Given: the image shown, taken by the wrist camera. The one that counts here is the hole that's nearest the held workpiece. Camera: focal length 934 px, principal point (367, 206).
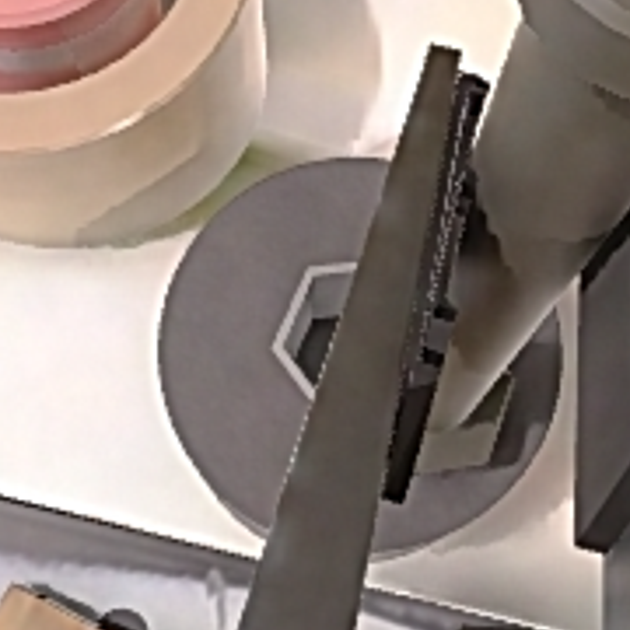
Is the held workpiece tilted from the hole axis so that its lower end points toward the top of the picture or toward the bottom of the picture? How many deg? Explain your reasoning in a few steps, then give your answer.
Lower end at (427, 397)
50 mm back along its center line: (473, 321)
If it were straight, that would be at (468, 326)
The difference has a component of 5.1 px toward the top of the picture
At about 6.29 px/mm, that's 5.1 / 6.29 = 0.8 mm
Its back end leans asin(0.8 / 50) = 1° that way, so its lower end points toward the bottom of the picture
Answer: 1° down

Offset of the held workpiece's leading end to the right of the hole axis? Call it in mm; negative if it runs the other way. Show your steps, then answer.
Lower end at (427, 397), hole at (362, 336)
Gap along the axis ≈ 10.1 mm
Pushed straight in, it lands at (421, 407)
Its miss has a component of 57.8 px to the right
Scale that way ≈ 4.63 px/mm
Offset = 57.8 / 4.63 = 12.5 mm
Answer: +12.5

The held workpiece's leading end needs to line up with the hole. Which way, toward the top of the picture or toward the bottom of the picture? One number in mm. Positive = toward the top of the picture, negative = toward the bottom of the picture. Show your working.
Lower end at (427, 397), hole at (362, 336)
Gap along the axis ≈ 10.1 mm
Pushed straight in, it lands at (421, 407)
Its miss has a component of 69.7 px toward the bottom of the picture
Scale that way ≈ 4.59 px/mm
Offset = 69.7 / 4.59 = 15.2 mm
Answer: +15.2

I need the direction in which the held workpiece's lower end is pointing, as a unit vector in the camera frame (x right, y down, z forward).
[-0.08, 0.42, 0.91]

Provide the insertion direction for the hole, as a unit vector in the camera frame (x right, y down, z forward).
[-0.07, 0.40, 0.91]

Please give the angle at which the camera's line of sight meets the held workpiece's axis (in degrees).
16
